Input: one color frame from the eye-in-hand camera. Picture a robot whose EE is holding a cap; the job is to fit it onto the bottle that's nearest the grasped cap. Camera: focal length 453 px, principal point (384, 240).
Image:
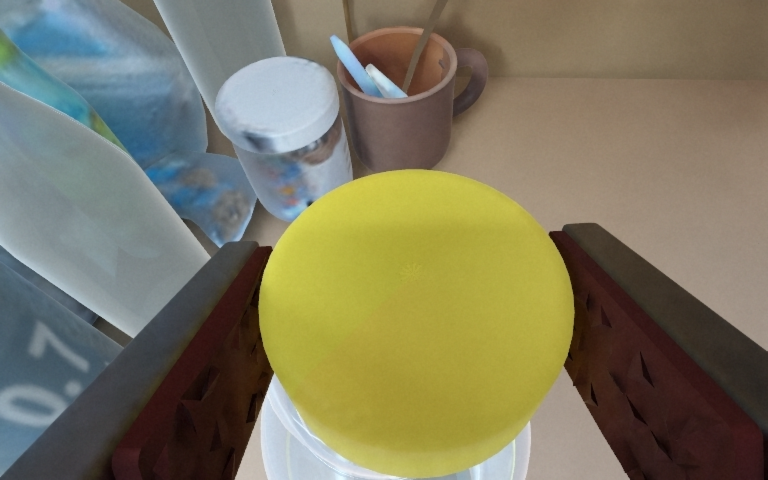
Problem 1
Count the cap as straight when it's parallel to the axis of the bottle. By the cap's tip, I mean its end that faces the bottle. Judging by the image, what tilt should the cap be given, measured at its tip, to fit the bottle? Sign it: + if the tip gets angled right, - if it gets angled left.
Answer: 2°
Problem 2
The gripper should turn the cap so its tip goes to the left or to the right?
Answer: So the tip goes to the right.
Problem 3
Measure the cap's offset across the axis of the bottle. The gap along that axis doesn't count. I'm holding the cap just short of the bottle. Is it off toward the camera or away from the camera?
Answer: It's off toward the camera.
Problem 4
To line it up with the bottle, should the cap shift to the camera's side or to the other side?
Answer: the other side
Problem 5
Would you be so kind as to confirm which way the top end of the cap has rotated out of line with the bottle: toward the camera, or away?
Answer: Away
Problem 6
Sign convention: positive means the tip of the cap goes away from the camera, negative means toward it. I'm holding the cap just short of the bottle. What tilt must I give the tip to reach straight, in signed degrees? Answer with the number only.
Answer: 3
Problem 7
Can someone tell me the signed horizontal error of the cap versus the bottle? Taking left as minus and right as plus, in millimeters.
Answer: +6.2 mm
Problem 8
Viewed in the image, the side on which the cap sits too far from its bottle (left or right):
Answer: Right
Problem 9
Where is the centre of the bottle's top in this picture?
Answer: (373, 338)
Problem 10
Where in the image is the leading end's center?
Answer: (412, 333)
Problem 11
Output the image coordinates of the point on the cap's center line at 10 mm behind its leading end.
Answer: (412, 302)
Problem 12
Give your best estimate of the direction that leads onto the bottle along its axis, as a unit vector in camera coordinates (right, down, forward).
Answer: [0.08, 0.54, 0.84]
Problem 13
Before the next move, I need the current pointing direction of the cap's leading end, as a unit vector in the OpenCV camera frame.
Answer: [0.05, 0.59, 0.81]
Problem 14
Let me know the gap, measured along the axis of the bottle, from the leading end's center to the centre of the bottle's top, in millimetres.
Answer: 2.8
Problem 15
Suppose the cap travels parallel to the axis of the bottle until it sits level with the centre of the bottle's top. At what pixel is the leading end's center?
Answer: (413, 339)
